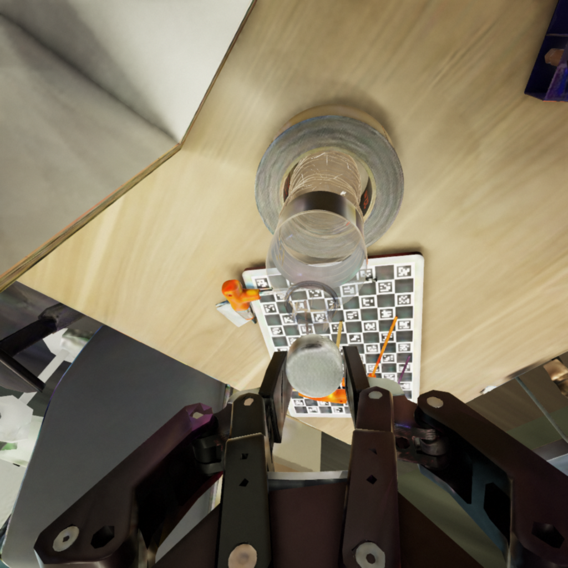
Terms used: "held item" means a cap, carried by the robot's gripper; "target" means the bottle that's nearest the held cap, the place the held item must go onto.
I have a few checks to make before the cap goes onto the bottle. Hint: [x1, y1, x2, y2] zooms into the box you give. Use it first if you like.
[250, 270, 380, 400]
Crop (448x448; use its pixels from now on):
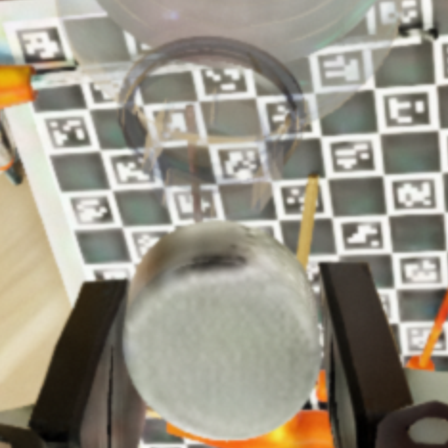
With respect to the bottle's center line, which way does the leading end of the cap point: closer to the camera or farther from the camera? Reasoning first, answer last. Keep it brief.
If it were straight, the cap would be seen about 49° from end-on
It's seen about 28° from end-on
Its rear end leans 49 - 28 = 21° closer to the camera, so its leading end points farther from the camera
Answer: Farther
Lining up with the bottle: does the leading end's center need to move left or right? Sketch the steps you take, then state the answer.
Leading end at (222, 309), bottle at (212, 174)
Gap along the axis ≈ 24.2 mm
Pushed straight on, it lands at (231, 186)
Its miss has a component of 20.4 px right
Scale that way ≈ 6.59 px/mm
Offset = 20.4 / 6.59 = 3.1 mm
Answer: Left
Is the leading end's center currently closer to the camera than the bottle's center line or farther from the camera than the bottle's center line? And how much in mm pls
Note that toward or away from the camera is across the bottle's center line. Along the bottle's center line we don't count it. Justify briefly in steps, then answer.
Leading end at (222, 309), bottle at (212, 174)
Gap along the axis ≈ 24.2 mm
Pushed straight on, it lands at (231, 186)
Its miss has a component of 10.4 px farther from the camera
Scale that way ≈ 4.79 px/mm
Offset = 10.4 / 4.79 = 2.2 mm
Answer: 2.2 mm farther
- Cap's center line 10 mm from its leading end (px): (219, 346)
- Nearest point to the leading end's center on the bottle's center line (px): (200, 296)
